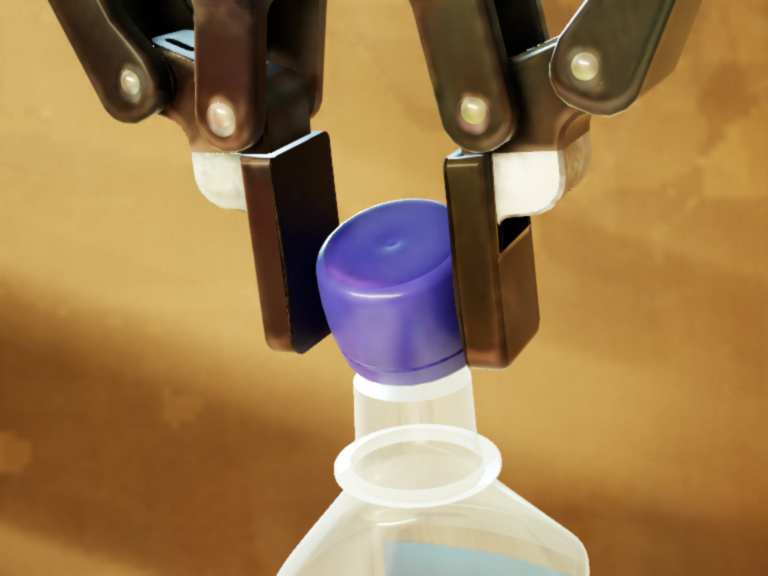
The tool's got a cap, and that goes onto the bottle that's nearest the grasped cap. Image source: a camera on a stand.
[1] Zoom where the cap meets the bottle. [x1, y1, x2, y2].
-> [190, 180, 530, 520]
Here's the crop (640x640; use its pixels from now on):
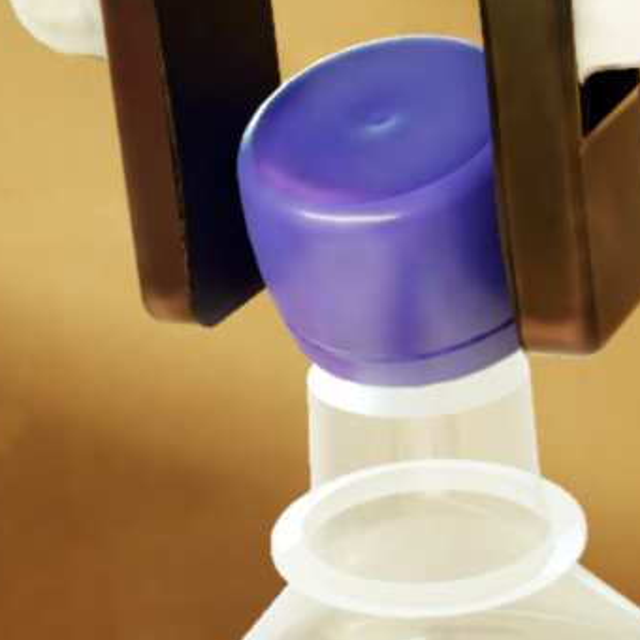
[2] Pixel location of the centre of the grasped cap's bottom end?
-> [431, 287]
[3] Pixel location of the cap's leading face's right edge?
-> [578, 257]
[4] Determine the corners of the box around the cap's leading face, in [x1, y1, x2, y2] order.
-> [288, 191, 578, 393]
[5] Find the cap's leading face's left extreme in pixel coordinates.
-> [287, 317]
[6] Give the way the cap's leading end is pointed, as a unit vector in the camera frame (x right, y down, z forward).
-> [0.24, 0.75, 0.61]
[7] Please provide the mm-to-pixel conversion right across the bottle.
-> 9.7
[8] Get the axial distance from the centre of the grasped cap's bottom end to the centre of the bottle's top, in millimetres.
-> 9
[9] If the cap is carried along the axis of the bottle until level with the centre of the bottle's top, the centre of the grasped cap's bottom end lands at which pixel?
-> [437, 372]
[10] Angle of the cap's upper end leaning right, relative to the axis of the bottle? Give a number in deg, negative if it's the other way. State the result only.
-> -10
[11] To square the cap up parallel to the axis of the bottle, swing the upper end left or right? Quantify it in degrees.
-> 10° right
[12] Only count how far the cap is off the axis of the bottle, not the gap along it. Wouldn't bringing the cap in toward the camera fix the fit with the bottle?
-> No
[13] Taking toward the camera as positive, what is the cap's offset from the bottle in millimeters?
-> 1 mm
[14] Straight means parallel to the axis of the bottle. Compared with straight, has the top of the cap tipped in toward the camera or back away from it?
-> It has tipped 20 degrees in toward the camera.
